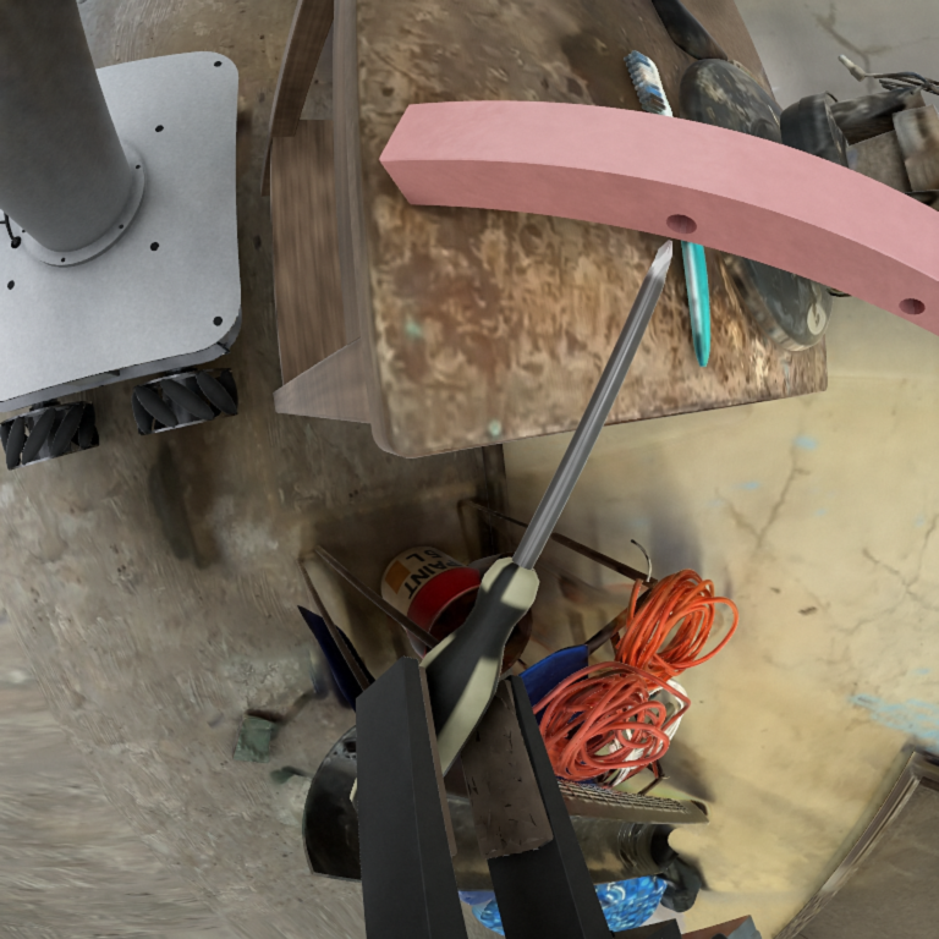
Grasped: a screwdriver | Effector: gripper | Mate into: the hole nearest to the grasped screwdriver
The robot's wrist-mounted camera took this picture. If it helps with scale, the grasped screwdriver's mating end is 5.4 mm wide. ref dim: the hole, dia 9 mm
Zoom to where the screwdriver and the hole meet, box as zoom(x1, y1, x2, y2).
zoom(590, 160, 790, 360)
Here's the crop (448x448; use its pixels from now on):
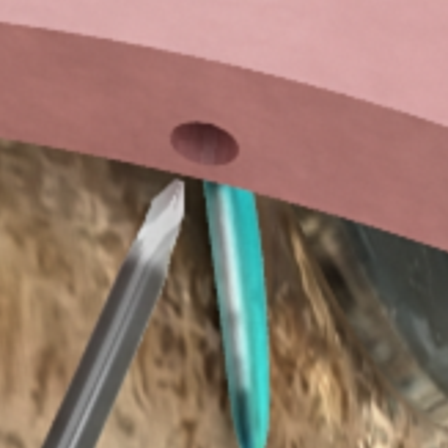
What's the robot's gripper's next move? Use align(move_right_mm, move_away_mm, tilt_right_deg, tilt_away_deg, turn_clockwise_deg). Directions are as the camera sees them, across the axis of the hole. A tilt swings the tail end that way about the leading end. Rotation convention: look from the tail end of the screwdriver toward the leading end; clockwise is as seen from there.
align(2.3, 4.1, 10, 0, 0)
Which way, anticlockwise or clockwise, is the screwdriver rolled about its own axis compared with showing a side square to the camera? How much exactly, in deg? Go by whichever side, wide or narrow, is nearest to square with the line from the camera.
7 degrees anticlockwise
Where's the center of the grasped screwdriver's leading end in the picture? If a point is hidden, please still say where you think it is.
(179, 182)
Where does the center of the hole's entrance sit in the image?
(204, 144)
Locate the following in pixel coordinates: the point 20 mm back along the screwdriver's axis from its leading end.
(124, 316)
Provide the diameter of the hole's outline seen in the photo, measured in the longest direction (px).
72
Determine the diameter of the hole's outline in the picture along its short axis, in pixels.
42
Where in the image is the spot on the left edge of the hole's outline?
(169, 136)
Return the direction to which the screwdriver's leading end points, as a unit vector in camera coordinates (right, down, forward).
[0.44, -0.90, -0.04]
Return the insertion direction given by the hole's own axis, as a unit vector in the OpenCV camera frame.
[0.30, -0.95, 0.02]
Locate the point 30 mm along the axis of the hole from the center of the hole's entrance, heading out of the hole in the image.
(169, 346)
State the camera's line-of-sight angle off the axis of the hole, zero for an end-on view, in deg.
52
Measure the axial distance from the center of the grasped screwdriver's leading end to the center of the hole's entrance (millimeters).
10
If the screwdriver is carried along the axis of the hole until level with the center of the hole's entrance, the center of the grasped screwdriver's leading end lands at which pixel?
(189, 120)
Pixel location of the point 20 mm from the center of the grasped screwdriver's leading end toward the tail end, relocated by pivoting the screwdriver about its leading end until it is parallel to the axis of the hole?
(153, 324)
